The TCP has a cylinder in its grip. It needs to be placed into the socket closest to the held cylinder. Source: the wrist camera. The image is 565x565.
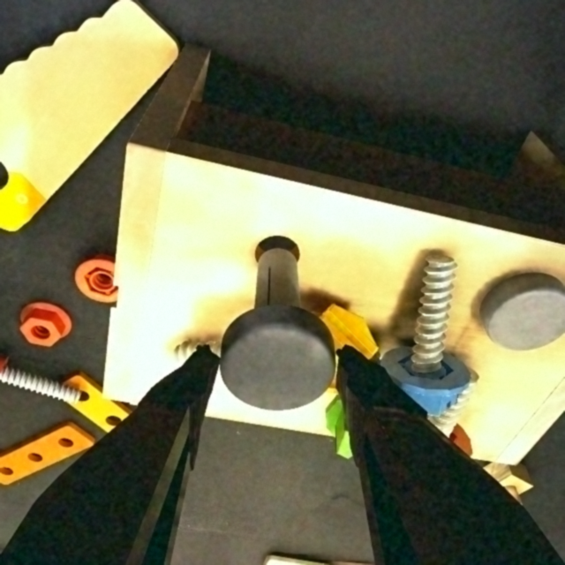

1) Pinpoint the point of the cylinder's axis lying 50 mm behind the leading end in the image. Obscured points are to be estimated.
(277, 360)

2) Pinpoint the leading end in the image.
(277, 264)

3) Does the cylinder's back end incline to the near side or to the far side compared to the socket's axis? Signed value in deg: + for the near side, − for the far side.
3

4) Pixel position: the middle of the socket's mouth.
(277, 254)

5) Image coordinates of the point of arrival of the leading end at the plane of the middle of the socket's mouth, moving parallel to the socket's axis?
(277, 259)

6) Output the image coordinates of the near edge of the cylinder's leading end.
(277, 247)

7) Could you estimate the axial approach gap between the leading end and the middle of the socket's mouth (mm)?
3.4 mm

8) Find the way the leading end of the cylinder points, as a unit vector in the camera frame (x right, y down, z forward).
[-0.01, -0.57, 0.82]

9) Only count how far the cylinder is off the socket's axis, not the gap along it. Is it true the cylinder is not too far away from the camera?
No

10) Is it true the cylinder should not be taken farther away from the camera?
Yes

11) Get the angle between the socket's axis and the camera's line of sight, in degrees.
35 degrees

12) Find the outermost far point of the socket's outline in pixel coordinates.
(277, 272)
